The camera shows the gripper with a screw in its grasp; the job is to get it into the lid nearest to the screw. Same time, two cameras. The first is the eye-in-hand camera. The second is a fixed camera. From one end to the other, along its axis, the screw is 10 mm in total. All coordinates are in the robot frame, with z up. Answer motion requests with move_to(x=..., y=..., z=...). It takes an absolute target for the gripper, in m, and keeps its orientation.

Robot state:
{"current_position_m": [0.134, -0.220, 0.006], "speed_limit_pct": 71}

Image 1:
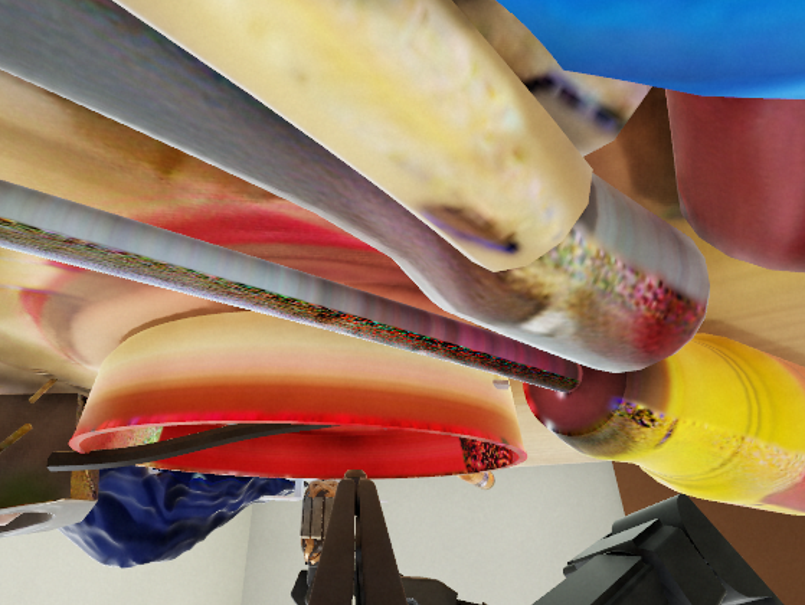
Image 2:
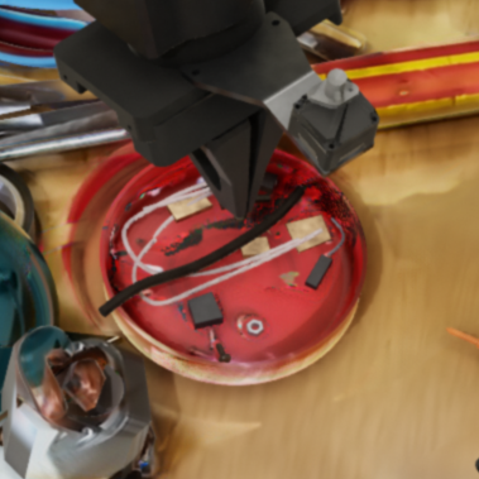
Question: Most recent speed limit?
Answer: 71%
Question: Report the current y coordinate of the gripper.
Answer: -0.220
